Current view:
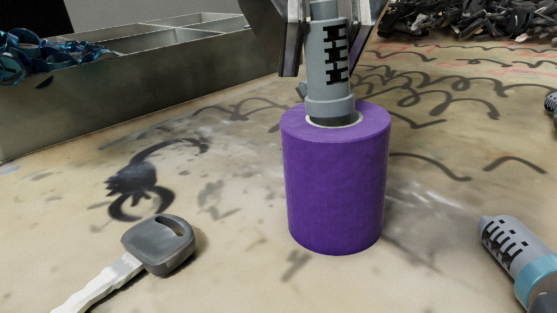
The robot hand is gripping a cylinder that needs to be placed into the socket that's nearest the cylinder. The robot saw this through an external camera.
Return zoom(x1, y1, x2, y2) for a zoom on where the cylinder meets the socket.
zoom(260, 0, 460, 200)
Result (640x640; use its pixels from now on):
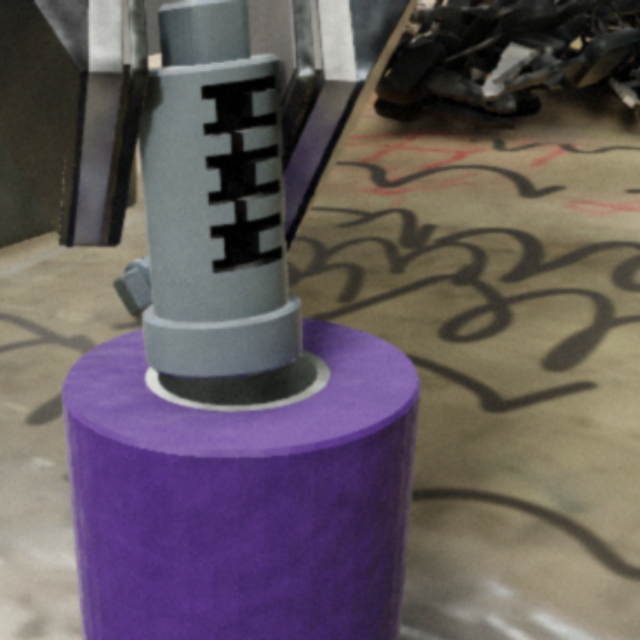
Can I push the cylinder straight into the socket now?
Not yet. Swing the cylinder's tail end 3° right and 6° to the near side, pivoting on its bottom. Shift the cylinder 1 mm right and 3 mm to the far side. Then guide it straight in.
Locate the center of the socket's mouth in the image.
[236, 373]
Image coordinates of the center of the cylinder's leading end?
[223, 357]
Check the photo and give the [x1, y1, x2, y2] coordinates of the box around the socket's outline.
[157, 345, 317, 405]
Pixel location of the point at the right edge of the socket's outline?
[317, 371]
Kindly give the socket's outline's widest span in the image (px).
159 px
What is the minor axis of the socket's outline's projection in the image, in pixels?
61 px
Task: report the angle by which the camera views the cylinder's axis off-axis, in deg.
74°
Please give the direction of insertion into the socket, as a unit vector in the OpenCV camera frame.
[0.08, 0.88, 0.48]
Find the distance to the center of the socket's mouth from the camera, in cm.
11.0 cm
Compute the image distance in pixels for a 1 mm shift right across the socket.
10.4
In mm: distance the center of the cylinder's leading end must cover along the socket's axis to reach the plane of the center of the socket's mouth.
3 mm
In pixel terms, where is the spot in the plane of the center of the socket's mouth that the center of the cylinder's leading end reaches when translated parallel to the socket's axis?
[223, 386]
